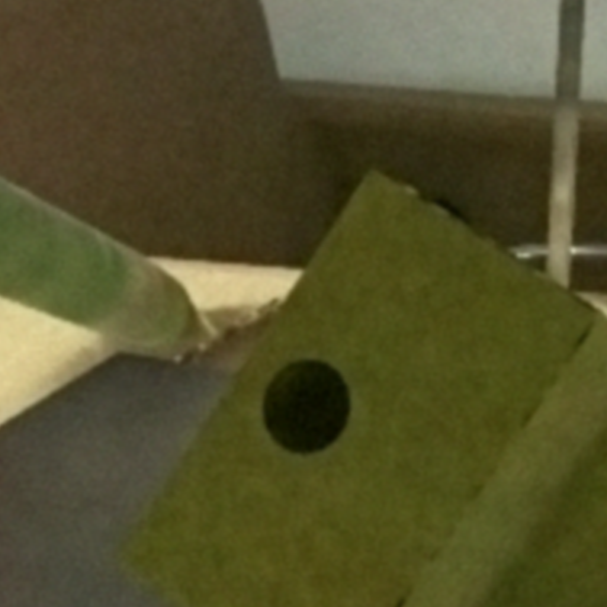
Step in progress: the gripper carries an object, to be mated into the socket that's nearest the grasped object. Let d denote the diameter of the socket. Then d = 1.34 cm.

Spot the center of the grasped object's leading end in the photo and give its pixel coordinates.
(210, 335)
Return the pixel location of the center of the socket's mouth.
(305, 406)
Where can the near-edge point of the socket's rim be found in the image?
(347, 421)
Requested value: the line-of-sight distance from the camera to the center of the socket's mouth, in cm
17.3 cm
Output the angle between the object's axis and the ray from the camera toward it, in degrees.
24
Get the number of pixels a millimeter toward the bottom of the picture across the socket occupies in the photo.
7.1
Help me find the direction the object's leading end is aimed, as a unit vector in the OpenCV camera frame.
[0.20, 0.07, 0.98]
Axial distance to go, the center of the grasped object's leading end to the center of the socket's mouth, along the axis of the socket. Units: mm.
36.5 mm
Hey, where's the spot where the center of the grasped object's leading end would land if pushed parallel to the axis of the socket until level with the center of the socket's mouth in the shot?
(337, 384)
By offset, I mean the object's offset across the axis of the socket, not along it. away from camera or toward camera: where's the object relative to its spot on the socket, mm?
toward camera, 3.5 mm
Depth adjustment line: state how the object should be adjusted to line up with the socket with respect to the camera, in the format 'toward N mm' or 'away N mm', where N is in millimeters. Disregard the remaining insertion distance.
away 3.5 mm
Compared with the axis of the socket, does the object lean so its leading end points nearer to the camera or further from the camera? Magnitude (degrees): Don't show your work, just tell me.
7 deg further
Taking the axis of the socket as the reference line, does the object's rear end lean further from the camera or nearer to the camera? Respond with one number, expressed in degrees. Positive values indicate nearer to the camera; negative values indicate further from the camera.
7
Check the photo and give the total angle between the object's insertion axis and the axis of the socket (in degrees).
7
